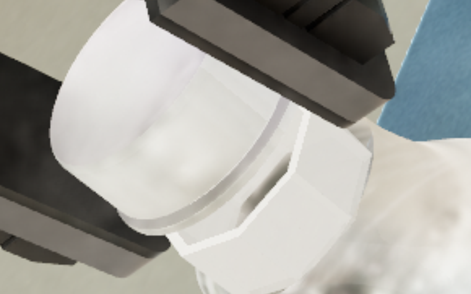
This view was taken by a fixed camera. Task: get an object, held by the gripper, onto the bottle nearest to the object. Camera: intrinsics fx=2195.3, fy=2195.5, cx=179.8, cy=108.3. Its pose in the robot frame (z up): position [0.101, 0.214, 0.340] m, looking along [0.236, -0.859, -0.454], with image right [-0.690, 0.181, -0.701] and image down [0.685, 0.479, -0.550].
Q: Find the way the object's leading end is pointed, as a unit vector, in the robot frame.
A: [0.01, 0.00, -1.00]
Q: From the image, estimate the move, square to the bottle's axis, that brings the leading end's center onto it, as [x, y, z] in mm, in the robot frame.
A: [1.2, 3.6, 0.0]
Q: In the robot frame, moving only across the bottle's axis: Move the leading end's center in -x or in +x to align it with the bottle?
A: +x
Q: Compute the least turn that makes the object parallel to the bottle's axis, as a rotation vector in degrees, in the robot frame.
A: [0, 1, 0]
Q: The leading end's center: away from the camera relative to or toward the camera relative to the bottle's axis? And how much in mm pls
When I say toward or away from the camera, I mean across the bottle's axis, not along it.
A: away, 3.2 mm
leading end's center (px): [213, 127]
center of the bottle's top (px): [233, 165]
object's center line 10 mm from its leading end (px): [155, 80]
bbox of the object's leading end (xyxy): [122, 22, 309, 236]
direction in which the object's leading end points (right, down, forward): [0.69, 0.56, 0.46]
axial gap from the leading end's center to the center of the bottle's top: 3.7 mm
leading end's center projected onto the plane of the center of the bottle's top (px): [234, 143]
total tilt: 1°
